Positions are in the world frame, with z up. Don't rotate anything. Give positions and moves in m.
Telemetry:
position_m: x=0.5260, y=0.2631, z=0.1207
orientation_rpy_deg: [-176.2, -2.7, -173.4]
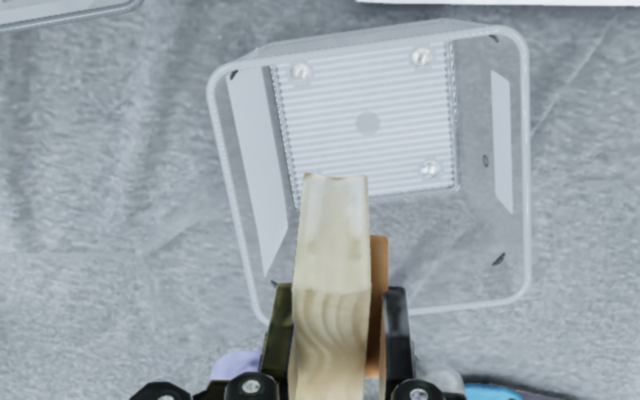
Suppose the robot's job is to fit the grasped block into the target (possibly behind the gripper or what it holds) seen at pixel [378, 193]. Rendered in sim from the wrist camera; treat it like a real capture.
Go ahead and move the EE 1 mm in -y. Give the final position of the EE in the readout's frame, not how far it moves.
x=0.5260, y=0.2621, z=0.1207
